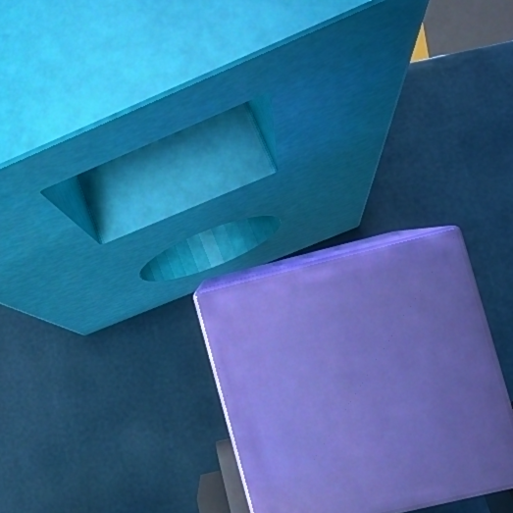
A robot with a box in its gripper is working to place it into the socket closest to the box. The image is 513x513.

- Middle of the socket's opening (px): (172, 180)
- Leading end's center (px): (307, 255)
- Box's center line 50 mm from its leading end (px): (367, 474)
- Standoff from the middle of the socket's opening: 29.9 mm
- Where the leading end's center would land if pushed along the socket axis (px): (256, 137)

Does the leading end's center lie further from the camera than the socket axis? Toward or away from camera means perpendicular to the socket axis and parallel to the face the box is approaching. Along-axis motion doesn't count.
No

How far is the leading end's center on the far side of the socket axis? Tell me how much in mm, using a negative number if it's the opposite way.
-4.0

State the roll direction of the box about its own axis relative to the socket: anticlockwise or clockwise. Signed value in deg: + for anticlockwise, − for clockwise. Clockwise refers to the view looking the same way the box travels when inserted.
-1

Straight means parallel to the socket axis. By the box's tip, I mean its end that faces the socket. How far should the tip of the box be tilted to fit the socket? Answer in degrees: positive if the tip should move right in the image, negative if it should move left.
-7°

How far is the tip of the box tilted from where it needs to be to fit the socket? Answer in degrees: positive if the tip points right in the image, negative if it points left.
+7°

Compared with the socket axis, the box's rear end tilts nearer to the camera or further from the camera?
Further

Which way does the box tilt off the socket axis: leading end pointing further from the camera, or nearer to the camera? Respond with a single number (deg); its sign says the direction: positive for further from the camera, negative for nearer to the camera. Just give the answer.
-14
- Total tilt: 15°
